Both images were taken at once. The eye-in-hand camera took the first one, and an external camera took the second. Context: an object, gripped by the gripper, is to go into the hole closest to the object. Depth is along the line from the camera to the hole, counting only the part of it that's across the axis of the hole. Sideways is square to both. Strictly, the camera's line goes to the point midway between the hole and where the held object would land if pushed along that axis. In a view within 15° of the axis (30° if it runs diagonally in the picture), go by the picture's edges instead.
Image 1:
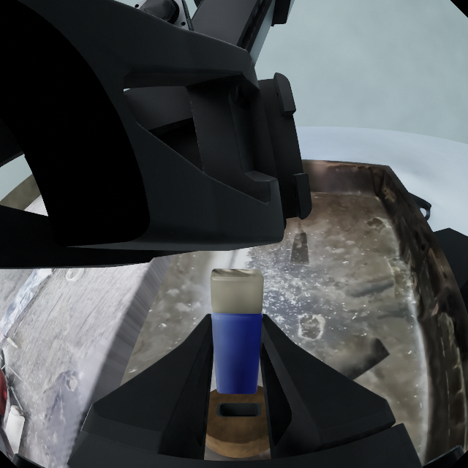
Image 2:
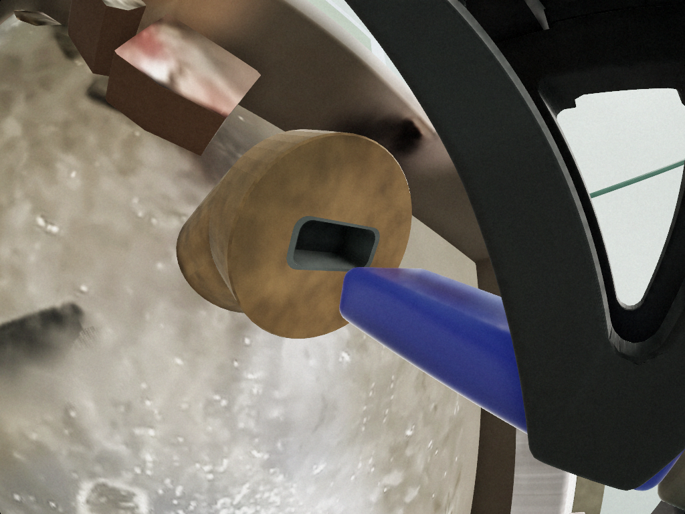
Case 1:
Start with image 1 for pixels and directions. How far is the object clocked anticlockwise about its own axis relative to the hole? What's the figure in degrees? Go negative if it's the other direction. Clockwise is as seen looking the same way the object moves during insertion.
2.8
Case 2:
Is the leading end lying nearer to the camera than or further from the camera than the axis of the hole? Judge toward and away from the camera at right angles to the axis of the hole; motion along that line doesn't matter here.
further
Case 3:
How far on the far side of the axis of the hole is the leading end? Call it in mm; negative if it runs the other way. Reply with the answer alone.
3
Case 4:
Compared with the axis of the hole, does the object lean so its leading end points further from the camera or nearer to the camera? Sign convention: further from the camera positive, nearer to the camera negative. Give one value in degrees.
9.0
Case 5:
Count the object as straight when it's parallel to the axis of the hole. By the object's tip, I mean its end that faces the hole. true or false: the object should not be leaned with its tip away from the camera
true
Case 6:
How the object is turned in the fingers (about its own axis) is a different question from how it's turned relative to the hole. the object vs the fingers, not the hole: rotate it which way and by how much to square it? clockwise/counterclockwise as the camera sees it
counterclockwise, 1.7°
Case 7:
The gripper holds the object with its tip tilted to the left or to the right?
The tip is tilted to the left.
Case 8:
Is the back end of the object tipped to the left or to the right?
right
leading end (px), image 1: [236, 389]
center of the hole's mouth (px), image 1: [238, 409]
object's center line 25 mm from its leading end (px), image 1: [237, 362]
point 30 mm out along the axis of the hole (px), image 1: [235, 377]
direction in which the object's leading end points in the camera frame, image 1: [-0.01, 0.98, 0.20]
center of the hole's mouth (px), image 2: [338, 247]
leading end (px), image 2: [381, 289]
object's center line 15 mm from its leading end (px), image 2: [434, 314]
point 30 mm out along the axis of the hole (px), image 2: [430, 305]
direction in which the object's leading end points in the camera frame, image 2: [-0.56, -0.24, 0.80]
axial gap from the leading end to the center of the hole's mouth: 17 mm
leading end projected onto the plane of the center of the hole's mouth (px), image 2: [335, 258]
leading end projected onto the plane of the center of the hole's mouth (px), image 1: [238, 406]
